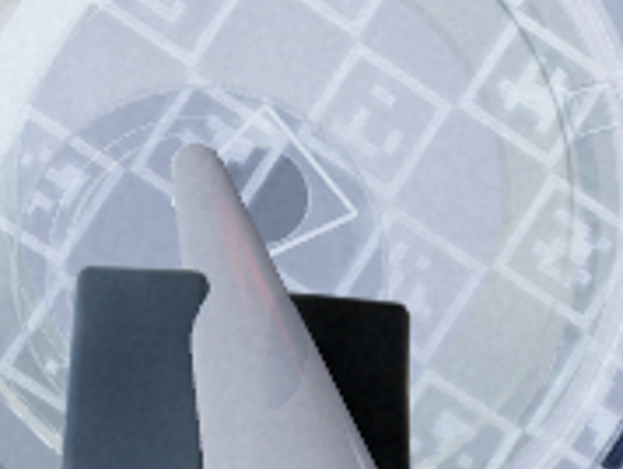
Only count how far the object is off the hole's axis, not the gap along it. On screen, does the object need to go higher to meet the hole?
No
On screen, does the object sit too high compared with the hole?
Yes
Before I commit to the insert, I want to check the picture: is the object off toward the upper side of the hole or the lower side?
It's off toward the upper side in the picture.
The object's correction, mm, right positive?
8.4 mm
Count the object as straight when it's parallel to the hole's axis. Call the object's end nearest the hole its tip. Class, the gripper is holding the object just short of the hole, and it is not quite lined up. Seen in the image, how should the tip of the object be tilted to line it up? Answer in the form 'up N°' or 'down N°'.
down 10°
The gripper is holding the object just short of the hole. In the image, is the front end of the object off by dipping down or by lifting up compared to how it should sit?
up
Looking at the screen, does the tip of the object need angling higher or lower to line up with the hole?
Lower
